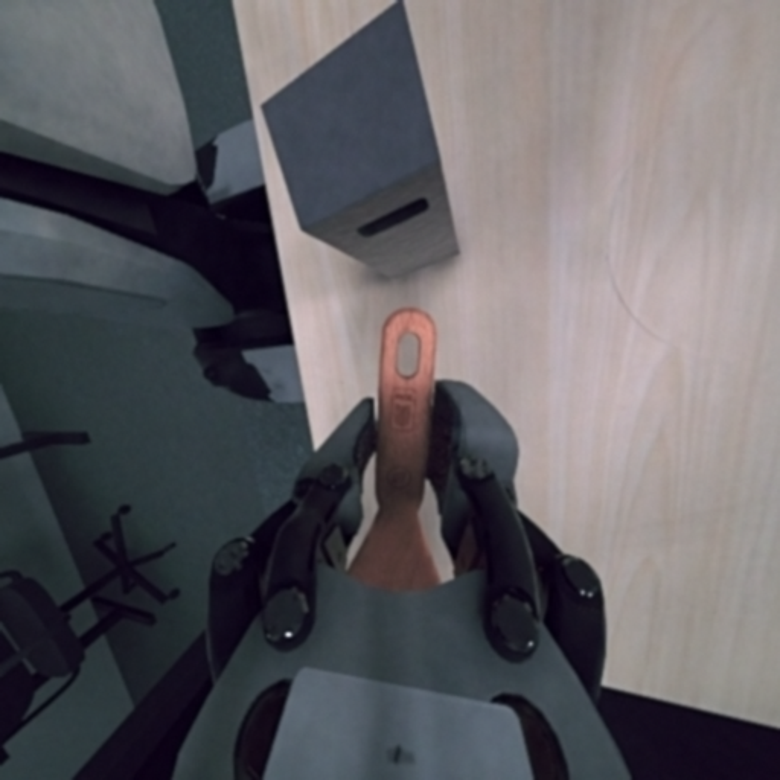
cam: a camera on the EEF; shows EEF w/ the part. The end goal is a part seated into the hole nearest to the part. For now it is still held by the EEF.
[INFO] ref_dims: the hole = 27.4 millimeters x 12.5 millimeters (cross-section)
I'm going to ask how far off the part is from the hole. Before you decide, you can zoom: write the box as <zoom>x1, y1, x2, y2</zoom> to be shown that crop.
<zoom>210, 100, 600, 490</zoom>
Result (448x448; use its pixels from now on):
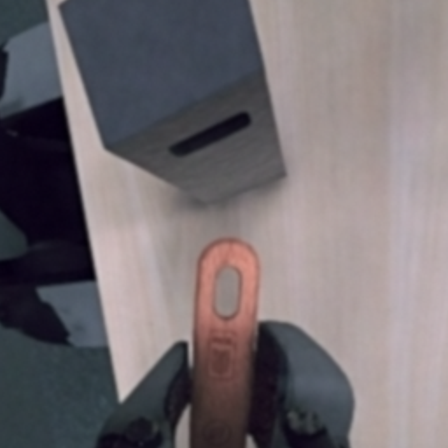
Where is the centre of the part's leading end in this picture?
(230, 238)
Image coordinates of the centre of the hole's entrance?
(209, 136)
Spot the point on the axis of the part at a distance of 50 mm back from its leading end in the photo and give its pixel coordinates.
(222, 363)
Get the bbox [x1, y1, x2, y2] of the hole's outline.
[167, 111, 251, 157]
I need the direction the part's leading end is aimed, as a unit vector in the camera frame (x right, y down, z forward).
[0.06, -0.98, -0.17]
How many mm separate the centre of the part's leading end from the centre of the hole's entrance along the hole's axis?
31.1 mm
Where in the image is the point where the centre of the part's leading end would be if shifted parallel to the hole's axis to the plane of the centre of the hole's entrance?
(207, 155)
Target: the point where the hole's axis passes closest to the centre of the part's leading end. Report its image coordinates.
(235, 232)
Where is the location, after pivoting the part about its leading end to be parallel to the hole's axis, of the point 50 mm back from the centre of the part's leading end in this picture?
(263, 359)
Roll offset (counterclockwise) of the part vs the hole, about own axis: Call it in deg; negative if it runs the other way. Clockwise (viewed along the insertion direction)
-14
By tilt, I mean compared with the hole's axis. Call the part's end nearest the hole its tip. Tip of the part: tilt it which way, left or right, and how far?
20° to the left
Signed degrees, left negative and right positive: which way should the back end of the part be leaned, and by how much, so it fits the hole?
+20°
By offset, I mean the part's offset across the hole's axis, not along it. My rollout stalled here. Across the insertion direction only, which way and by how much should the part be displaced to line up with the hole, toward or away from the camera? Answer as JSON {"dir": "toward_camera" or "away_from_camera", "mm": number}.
{"dir": "toward_camera", "mm": 15.0}
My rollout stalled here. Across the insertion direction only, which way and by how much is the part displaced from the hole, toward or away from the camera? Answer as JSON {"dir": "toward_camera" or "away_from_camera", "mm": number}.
{"dir": "away_from_camera", "mm": 15.0}
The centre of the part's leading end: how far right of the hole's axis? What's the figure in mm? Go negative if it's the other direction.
-2.4
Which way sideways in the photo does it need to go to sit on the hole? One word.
right
